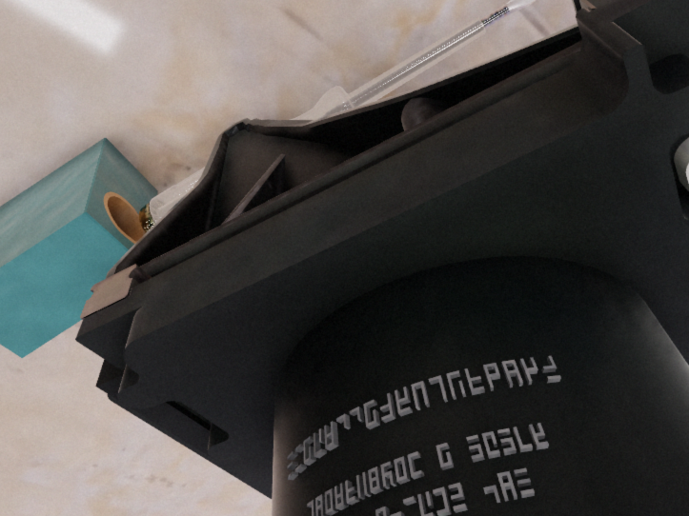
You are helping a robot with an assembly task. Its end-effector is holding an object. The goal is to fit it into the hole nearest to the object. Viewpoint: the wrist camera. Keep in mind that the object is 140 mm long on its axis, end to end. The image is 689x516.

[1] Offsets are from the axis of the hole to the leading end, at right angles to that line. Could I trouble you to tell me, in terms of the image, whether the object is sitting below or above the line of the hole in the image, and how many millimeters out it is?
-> Below, 6.0 mm

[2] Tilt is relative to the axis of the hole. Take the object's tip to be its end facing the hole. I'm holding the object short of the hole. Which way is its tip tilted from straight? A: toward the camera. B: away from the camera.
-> B

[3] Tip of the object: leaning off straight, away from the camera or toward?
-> Away

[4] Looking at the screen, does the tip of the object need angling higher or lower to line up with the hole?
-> Lower

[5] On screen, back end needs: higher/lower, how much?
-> Higher, 2°

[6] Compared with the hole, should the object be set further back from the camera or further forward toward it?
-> Further forward

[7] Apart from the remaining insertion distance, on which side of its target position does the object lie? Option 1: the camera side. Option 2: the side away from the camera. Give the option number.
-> 2
